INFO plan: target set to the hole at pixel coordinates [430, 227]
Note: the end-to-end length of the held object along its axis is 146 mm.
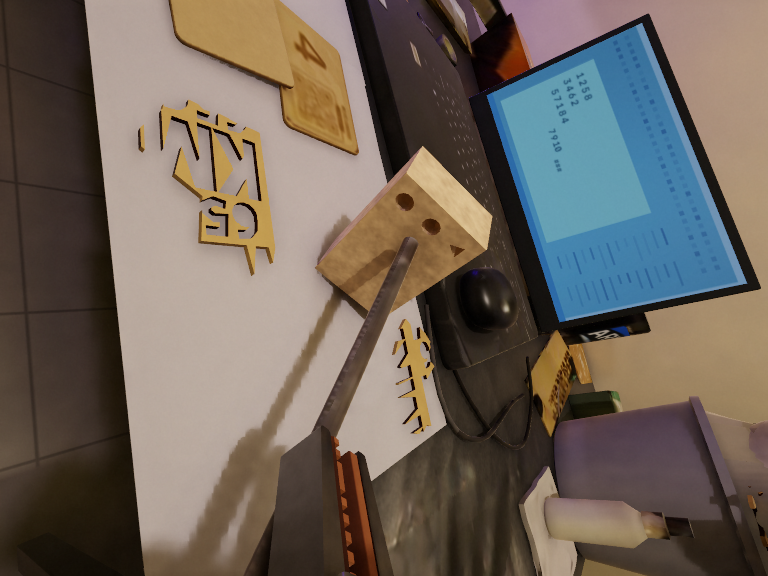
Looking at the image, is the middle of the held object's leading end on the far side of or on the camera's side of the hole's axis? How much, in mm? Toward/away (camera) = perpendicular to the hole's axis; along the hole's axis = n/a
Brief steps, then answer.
Leading end at (410, 243), hole at (430, 227)
Gap along the axis ≈ 4.2 mm
Pushed straight in, it lands at (412, 238)
Its miss has a component of 17.2 px away from the camera
Scale that way ≈ 1.76 px/mm
Offset = 17.2 / 1.76 = 9.8 mm
So: 9.8 mm to the far side
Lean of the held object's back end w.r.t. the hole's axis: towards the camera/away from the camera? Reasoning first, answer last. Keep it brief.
If it were straight, the held object would be seen about 37° from end-on
It's seen about 45° from end-on
Its back end leans 45 - 37 = 8° away from the camera, so its leading end points towards the camera
So: away
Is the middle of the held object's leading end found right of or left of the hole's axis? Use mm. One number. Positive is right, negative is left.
-5.9
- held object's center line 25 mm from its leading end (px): (393, 280)
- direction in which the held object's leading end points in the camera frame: [0.34, -0.73, 0.60]
